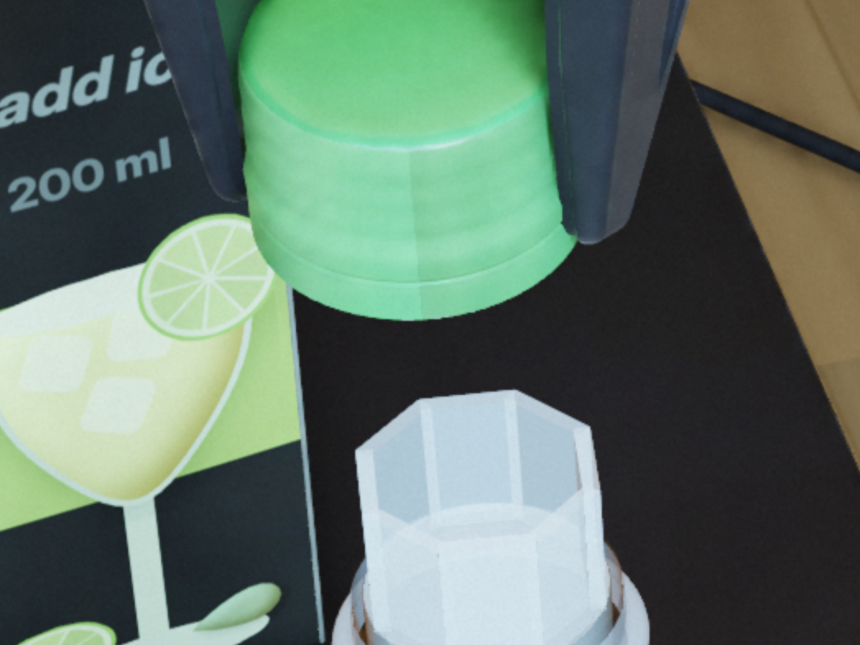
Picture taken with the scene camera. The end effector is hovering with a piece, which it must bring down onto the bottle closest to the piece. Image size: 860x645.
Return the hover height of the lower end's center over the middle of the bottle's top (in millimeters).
29.3

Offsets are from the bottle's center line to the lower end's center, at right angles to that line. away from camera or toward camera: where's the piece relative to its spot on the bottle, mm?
toward camera, 2.9 mm

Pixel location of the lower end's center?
[419, 208]

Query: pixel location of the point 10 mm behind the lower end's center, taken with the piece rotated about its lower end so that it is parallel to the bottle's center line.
[409, 102]

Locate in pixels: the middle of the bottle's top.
[476, 470]

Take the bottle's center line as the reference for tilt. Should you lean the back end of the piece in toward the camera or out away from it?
away

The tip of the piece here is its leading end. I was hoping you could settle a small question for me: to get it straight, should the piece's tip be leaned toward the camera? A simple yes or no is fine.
Yes

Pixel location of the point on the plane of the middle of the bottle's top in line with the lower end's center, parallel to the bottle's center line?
[445, 496]

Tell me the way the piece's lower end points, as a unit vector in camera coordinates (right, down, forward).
[0.02, 0.70, 0.71]

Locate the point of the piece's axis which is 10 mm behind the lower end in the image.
[411, 106]

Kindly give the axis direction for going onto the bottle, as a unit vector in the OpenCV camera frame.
[0.03, 0.74, 0.68]
